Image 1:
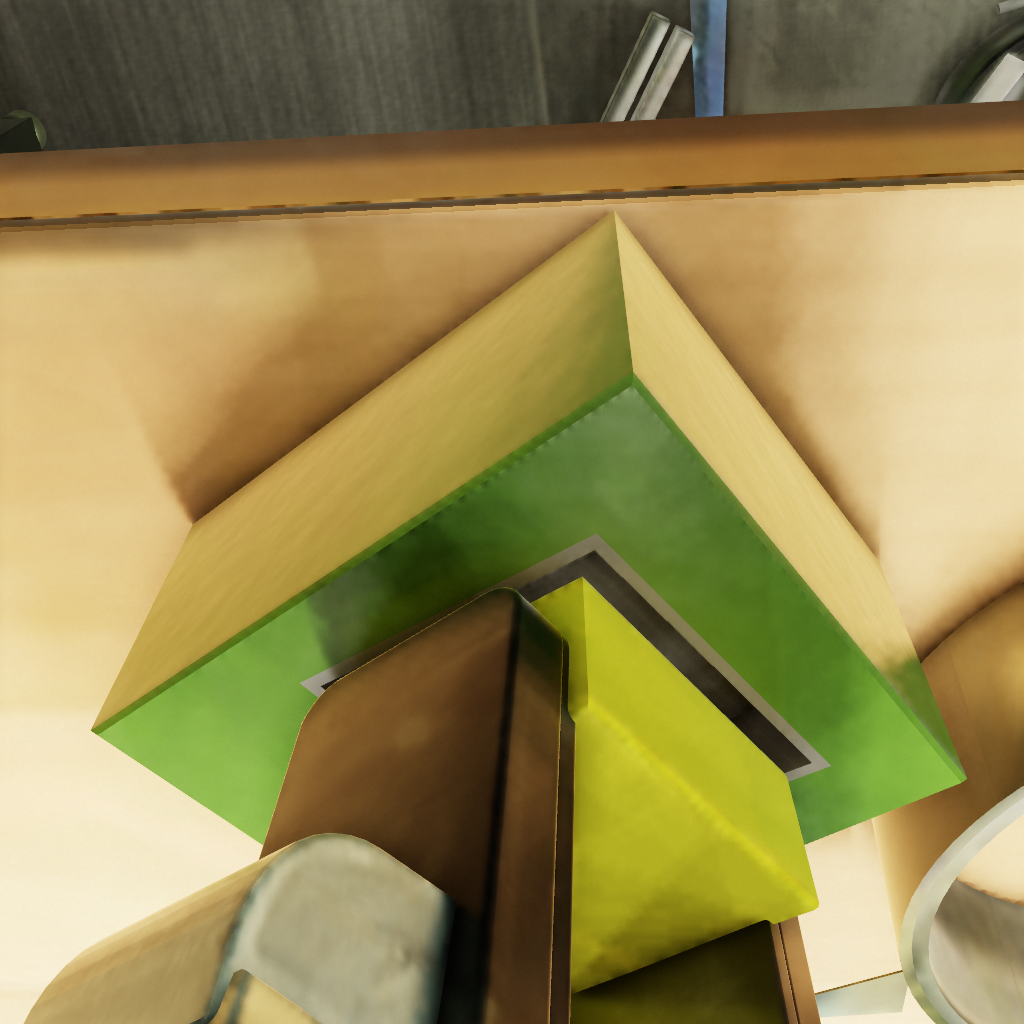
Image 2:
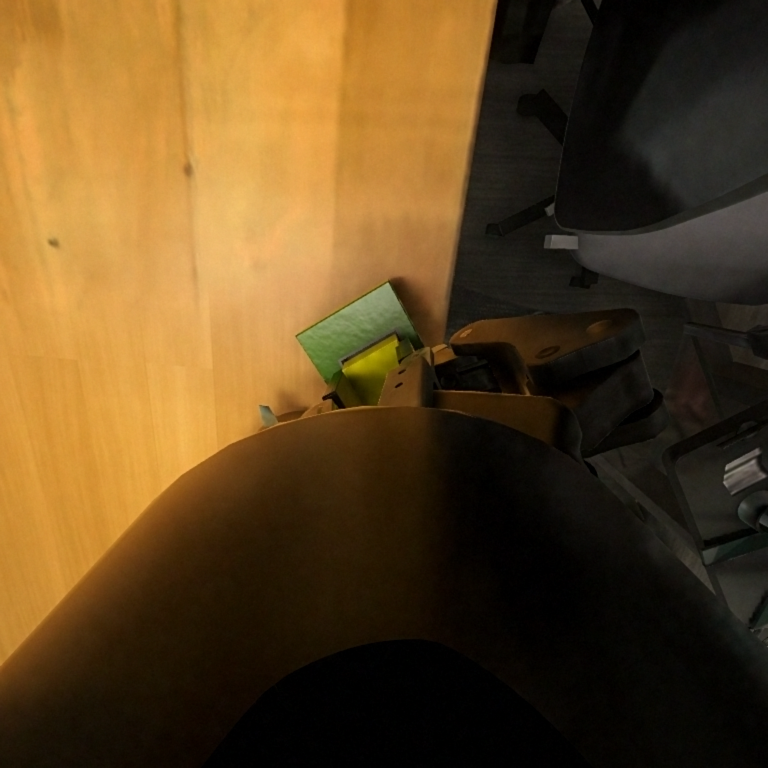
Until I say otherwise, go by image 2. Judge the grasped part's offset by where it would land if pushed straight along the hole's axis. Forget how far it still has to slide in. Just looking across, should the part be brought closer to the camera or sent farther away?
farther away

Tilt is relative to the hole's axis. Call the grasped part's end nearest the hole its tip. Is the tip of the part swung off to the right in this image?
No.

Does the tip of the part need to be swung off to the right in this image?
Yes.
